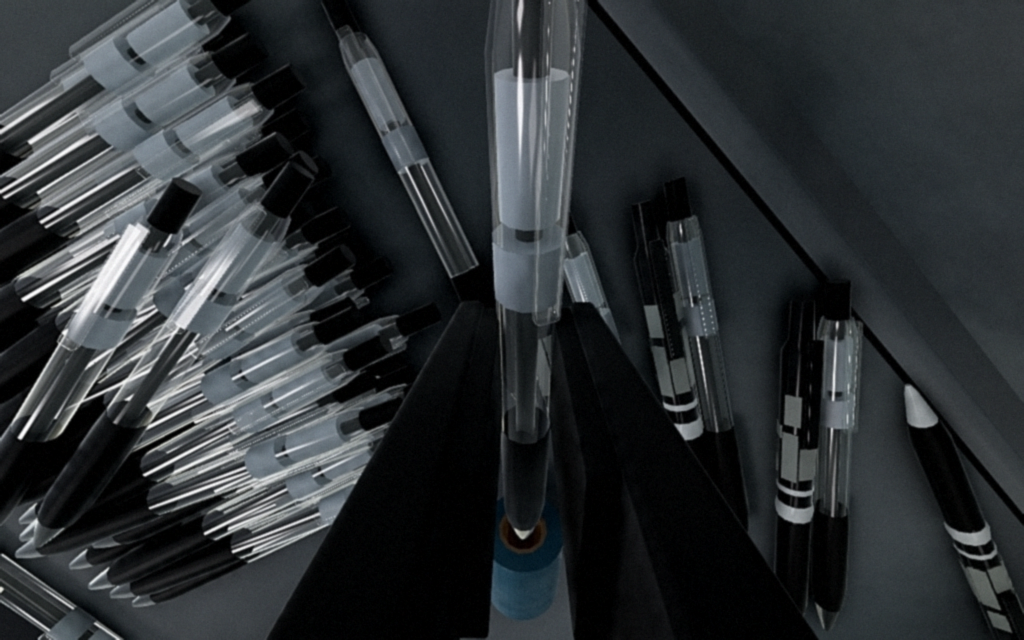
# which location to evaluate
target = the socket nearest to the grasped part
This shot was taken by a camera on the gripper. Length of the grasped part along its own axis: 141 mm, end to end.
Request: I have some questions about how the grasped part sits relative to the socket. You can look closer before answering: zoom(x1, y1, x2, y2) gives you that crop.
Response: zoom(430, 420, 620, 610)
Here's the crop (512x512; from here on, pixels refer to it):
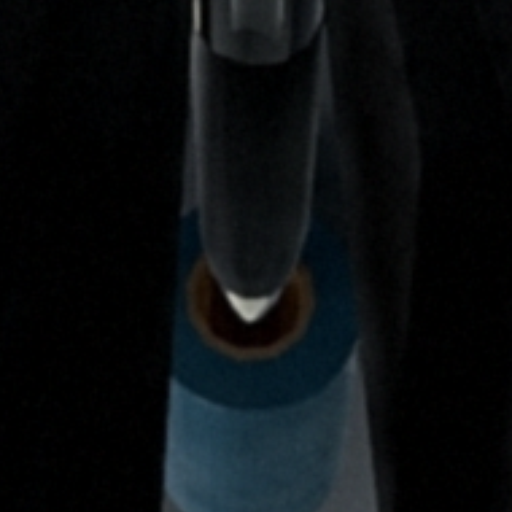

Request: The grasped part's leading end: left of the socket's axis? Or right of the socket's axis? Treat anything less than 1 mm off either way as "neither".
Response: neither

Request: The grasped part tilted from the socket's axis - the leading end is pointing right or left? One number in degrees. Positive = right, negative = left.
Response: 0

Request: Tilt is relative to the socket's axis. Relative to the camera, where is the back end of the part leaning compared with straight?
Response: Toward the camera

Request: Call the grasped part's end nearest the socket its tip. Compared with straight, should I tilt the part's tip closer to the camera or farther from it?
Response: Closer to the camera.

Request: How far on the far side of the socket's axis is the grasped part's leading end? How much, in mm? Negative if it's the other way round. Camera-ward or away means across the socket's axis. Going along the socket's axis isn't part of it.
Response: -2.8

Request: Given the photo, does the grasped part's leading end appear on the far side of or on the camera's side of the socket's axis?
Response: Camera's side

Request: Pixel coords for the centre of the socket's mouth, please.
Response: [250, 294]

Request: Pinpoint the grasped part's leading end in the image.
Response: [251, 310]

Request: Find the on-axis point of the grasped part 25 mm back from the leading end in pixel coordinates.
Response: [253, 203]

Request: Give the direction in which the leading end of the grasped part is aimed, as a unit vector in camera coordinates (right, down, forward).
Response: [0.01, 0.75, 0.66]

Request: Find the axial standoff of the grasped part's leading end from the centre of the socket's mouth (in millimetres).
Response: 1.6

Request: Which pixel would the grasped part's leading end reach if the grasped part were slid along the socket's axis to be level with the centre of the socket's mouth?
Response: [251, 318]
